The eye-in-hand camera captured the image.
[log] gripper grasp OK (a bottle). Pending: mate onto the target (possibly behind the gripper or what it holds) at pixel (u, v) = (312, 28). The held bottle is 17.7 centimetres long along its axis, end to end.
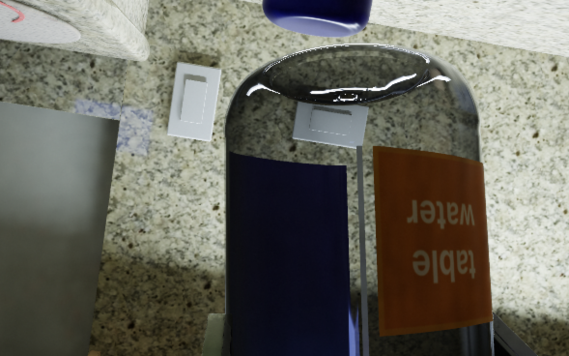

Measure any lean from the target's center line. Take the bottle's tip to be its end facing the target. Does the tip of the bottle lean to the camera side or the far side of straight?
It leans to the far side, by 10.8°.
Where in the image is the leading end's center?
[347, 75]
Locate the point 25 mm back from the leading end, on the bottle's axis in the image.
[350, 163]
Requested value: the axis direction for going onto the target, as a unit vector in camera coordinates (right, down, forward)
[0.15, -0.99, -0.07]
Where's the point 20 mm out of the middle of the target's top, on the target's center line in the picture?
[301, 98]
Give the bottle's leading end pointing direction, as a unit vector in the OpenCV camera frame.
[-0.01, -0.99, 0.12]
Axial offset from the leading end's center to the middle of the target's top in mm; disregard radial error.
11.8 mm
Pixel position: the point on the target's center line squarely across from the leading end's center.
[306, 70]
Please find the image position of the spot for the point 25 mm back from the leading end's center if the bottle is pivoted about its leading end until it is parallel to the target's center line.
[333, 163]
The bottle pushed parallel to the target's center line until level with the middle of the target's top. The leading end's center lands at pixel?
[354, 33]
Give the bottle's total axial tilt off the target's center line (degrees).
14.8
